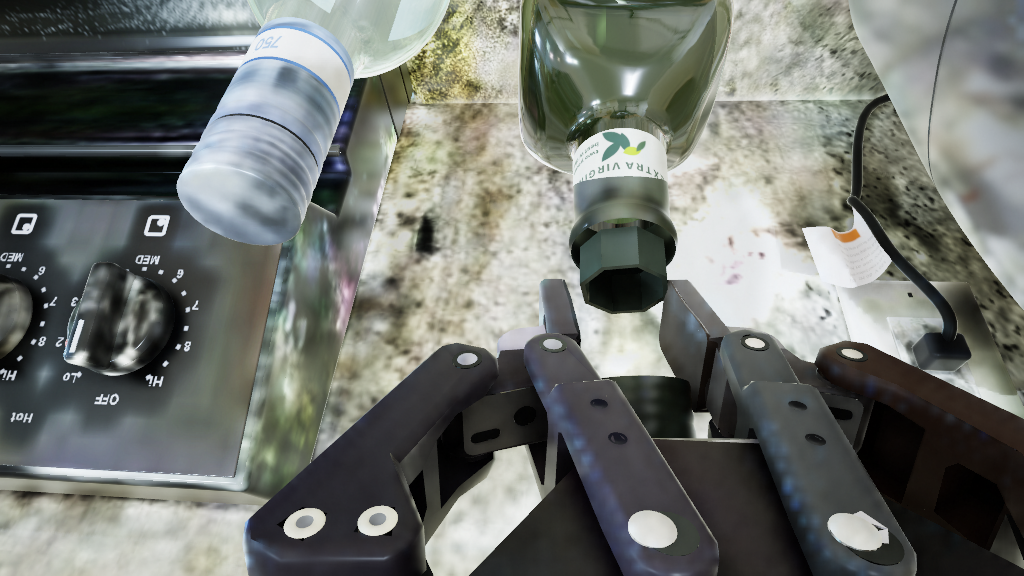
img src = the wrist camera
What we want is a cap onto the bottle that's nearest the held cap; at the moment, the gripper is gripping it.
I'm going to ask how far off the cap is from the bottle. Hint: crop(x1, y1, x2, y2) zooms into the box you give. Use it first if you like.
crop(510, 180, 770, 440)
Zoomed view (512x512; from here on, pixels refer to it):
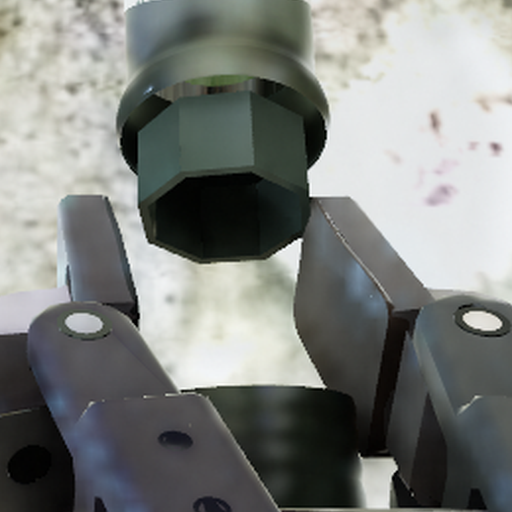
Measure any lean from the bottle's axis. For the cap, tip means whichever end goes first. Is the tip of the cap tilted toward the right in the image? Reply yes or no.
no
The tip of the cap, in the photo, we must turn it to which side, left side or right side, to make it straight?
right
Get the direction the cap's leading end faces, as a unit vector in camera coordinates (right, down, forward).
[-0.01, -0.94, 0.34]
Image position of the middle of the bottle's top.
[225, 218]
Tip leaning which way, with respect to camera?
Toward the camera.
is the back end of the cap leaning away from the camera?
yes
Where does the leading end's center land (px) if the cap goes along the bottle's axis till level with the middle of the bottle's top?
[223, 219]
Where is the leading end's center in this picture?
[231, 407]
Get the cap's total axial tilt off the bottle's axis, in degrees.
16°
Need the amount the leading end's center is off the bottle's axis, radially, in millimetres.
0.3 mm
